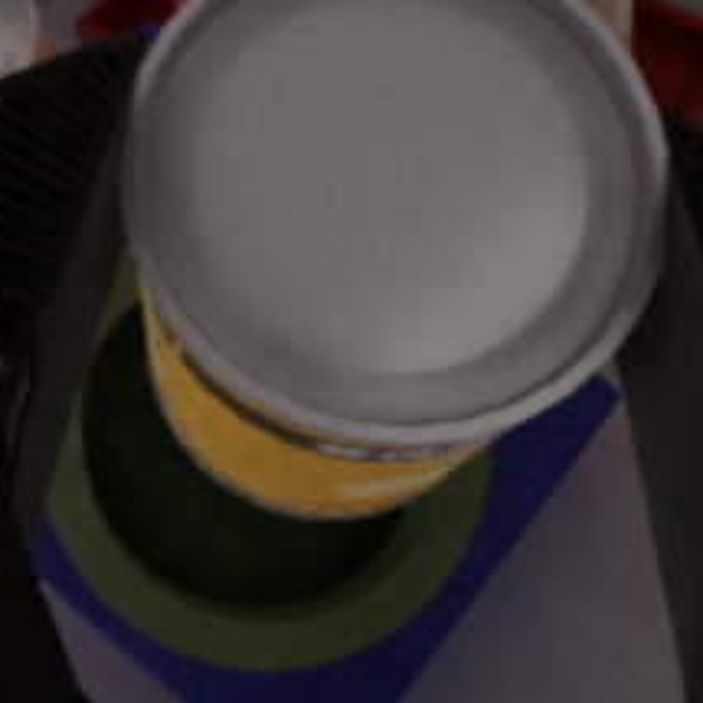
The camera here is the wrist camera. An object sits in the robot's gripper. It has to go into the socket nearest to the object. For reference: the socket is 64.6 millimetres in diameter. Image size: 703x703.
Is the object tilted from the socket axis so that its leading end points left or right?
right
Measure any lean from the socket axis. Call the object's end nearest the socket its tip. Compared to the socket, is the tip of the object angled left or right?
Right.
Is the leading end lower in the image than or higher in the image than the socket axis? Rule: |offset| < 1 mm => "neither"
higher
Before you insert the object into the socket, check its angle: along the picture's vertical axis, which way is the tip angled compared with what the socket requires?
Down
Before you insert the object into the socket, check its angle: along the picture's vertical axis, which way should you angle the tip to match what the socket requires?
Up
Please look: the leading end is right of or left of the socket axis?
right
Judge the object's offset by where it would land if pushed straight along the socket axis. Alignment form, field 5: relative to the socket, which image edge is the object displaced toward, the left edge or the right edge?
Right edge
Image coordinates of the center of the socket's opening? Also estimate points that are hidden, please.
(263, 427)
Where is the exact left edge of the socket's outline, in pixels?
(77, 427)
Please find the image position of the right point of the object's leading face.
(501, 336)
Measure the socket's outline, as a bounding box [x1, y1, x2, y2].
[78, 242, 448, 622]
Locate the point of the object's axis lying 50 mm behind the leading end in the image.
(353, 262)
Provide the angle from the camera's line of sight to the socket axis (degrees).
5°
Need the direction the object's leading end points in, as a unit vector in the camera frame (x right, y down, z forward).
[0.02, 0.36, 0.93]
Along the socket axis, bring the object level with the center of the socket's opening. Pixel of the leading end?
(318, 339)
